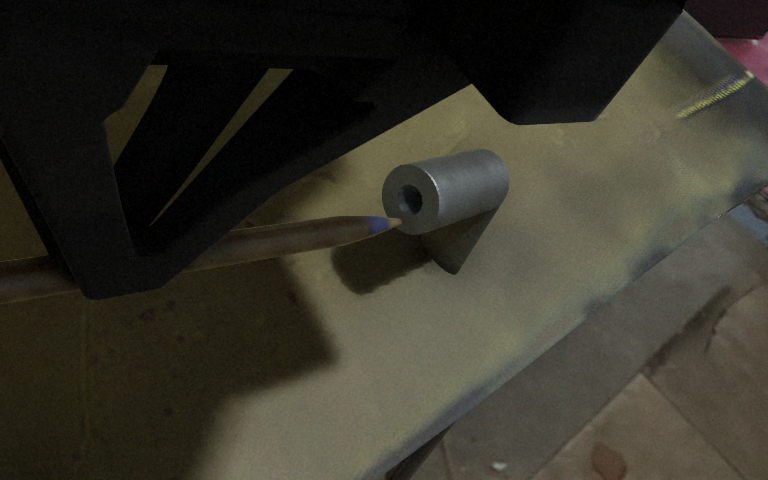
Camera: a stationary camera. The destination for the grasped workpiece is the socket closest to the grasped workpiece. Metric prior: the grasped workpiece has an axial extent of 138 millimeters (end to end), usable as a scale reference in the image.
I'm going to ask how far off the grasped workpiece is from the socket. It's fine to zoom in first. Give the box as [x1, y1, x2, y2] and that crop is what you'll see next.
[290, 130, 450, 290]
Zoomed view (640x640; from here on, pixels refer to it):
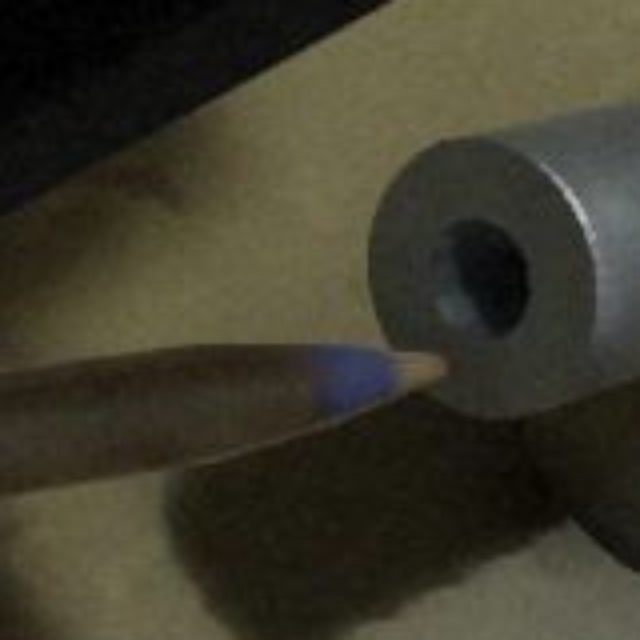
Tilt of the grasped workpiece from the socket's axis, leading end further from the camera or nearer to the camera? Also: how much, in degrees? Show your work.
If it were straight, the grasped workpiece would be seen about 39° from end-on
It's seen about 47° from end-on
Its tail end leans 47 - 39 = 8° further from the camera, so its leading end points nearer to the camera
So: Nearer, 8°
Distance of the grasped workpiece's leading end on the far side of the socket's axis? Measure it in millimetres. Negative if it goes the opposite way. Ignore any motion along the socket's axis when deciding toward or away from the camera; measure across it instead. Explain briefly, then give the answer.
Leading end at (437, 367), socket at (478, 280)
Gap along the axis ≈ 4.2 mm
Pushed straight in, it lands at (476, 354)
Its miss has a component of 23.3 px further from the camera
Scale that way ≈ 12.27 px/mm
Offset = 23.3 / 12.27 = 1.9 mm
So: 1.9
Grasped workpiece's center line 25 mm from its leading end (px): (124, 415)
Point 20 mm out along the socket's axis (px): (278, 336)
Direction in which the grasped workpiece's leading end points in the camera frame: [0.74, -0.13, 0.66]
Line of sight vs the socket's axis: 38°
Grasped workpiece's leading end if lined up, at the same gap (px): (439, 291)
